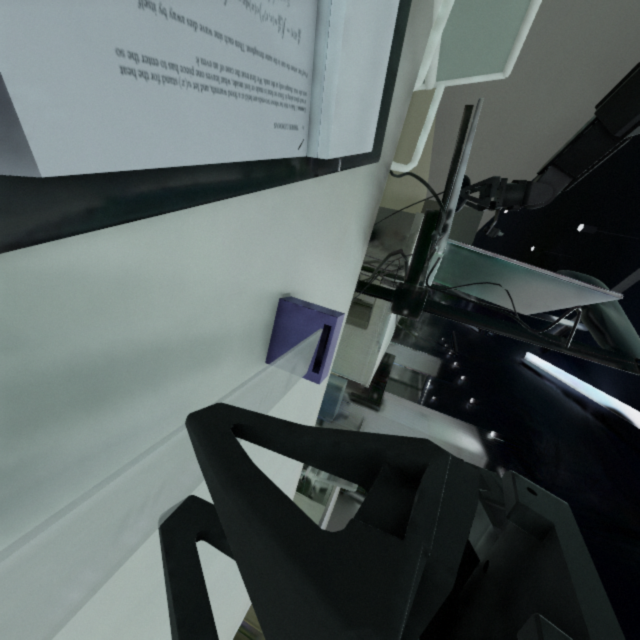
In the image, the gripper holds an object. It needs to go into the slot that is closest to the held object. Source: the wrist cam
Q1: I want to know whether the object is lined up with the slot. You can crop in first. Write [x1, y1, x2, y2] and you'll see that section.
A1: [200, 280, 360, 440]
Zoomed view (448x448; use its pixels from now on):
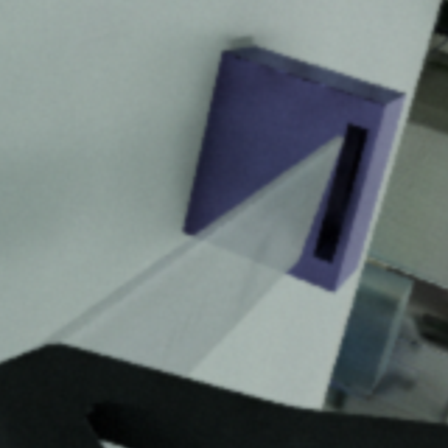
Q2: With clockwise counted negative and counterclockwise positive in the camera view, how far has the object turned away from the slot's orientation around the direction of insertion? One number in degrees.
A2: -5.6°
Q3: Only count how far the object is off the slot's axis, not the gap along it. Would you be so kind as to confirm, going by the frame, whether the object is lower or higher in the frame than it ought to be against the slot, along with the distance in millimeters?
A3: Higher, 2.7 mm
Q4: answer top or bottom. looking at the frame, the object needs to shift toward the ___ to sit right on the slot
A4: bottom
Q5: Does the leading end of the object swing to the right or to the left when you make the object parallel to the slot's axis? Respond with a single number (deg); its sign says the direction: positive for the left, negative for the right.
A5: -2.6
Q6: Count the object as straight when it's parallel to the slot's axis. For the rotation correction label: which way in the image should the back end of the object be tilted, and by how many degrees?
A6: Left, 2.6°
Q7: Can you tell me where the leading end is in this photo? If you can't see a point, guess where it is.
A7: [318, 199]
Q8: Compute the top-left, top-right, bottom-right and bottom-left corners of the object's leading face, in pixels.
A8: [338, 135], [344, 137], [298, 260], [293, 257]
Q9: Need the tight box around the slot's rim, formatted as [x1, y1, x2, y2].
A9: [313, 123, 368, 264]
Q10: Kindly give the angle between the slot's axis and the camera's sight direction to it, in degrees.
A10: 23.6°
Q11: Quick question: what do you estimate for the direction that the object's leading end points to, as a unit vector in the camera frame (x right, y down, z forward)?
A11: [0.28, -0.17, 0.95]
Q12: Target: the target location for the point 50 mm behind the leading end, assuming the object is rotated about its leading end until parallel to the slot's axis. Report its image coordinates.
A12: [249, 247]
